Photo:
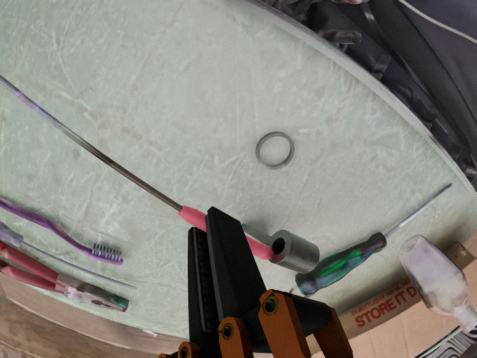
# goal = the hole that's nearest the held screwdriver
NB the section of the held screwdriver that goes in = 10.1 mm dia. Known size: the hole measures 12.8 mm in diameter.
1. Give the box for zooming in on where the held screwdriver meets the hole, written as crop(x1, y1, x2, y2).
crop(220, 200, 320, 300)
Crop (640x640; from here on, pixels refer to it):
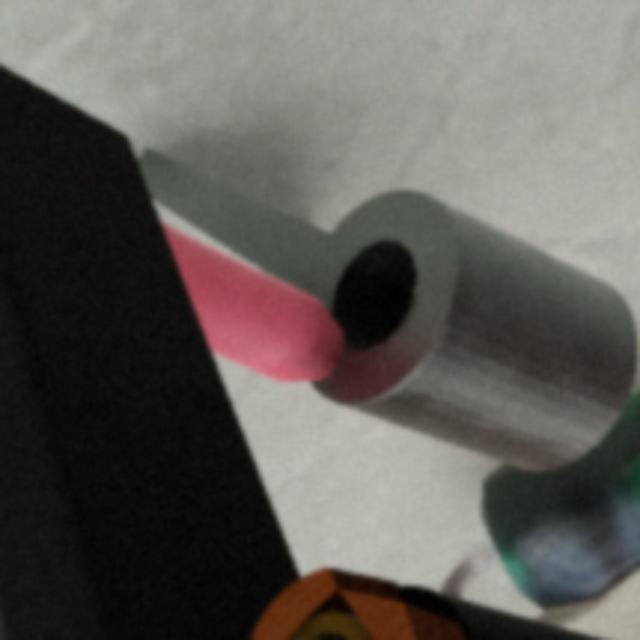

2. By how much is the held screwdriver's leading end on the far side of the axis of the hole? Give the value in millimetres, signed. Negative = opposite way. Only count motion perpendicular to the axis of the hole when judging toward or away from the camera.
+3.3

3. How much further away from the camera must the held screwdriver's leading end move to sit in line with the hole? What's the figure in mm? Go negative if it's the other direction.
-3.3

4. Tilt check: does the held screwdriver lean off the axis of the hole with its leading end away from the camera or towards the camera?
away

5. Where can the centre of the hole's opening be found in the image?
[373, 294]

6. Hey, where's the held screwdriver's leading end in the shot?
[319, 351]

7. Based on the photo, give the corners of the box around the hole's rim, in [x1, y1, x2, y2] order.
[331, 240, 415, 349]

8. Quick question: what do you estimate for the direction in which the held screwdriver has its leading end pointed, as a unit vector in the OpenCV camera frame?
[0.71, 0.51, 0.48]

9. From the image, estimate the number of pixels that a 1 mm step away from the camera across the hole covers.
6.0

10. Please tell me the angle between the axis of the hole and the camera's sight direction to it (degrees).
49

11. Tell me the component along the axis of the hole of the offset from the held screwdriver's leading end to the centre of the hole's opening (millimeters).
1.0

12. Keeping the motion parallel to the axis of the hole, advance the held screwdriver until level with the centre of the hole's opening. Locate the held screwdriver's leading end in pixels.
[326, 353]
